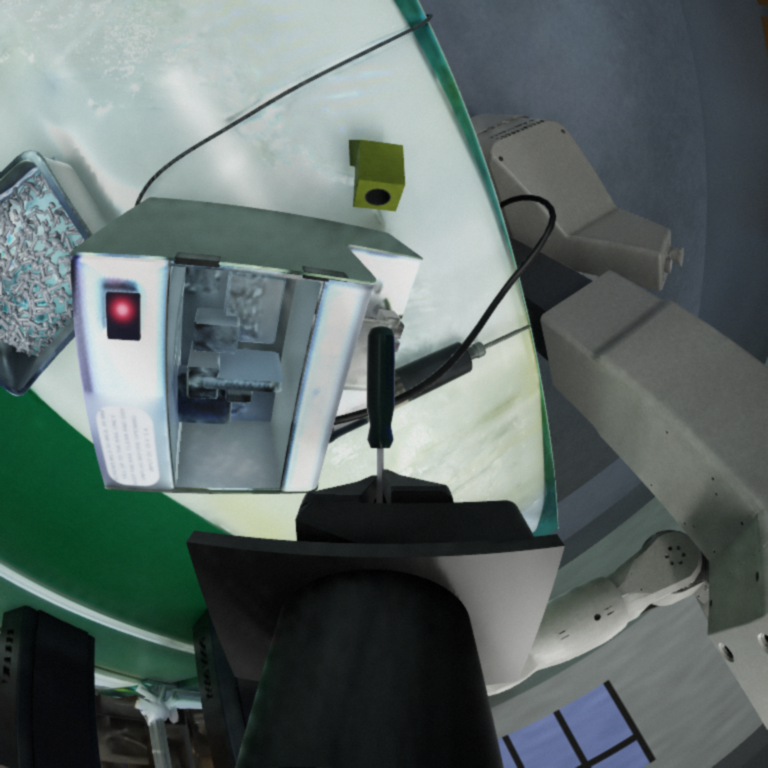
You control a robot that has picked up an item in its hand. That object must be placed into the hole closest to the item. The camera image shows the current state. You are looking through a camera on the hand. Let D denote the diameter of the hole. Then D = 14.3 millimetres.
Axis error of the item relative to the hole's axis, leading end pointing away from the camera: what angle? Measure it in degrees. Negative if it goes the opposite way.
-10
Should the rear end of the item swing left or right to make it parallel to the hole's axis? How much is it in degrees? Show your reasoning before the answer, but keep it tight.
Leading end at (380, 327)
50 mm back along its center line: (380, 427)
If it were straight, that would be at (381, 426)
The difference has a component of 0.7 px left
At about 2.09 px/mm, that's 0.7 / 2.09 = 0.3 mm
Its rear end leans asin(0.3 / 50) = 0° that way
So: 0°
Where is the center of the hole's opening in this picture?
(377, 197)
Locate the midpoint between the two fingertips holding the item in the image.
(380, 483)
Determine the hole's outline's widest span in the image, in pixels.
24 px
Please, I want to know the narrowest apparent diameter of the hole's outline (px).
15 px
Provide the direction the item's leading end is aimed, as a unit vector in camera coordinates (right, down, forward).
[0.00, -1.00, 0.08]
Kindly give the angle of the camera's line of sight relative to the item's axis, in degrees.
77°
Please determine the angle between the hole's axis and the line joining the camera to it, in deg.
48°
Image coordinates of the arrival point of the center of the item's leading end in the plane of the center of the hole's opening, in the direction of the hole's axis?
(380, 197)
